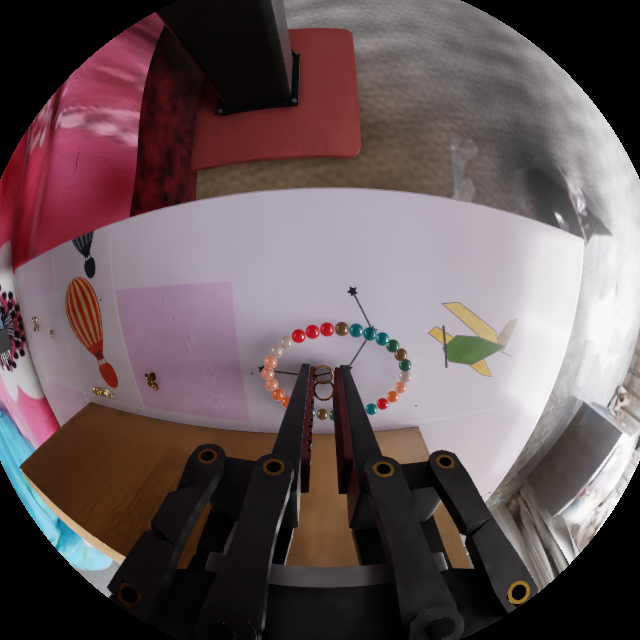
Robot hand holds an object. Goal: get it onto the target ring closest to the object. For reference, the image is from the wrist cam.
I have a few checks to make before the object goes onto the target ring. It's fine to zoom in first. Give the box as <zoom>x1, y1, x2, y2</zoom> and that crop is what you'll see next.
<zoom>280, 330, 380, 430</zoom>
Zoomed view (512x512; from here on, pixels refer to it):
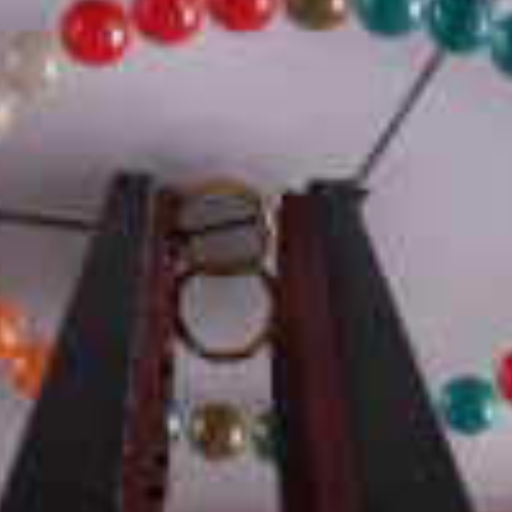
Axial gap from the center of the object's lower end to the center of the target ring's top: 4.9 mm
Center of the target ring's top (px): (221, 236)
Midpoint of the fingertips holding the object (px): (226, 280)
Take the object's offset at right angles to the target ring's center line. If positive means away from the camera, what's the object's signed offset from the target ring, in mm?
+6.5 mm
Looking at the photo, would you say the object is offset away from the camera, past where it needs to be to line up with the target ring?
Yes
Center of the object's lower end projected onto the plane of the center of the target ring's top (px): (221, 284)
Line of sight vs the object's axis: 11°
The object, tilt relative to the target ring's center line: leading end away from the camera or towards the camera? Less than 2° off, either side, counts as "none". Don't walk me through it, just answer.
Away
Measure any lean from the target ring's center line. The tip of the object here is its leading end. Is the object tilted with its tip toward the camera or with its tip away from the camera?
It's tilted 22° with its tip away from the camera.
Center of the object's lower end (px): (221, 307)
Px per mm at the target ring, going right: 8.8
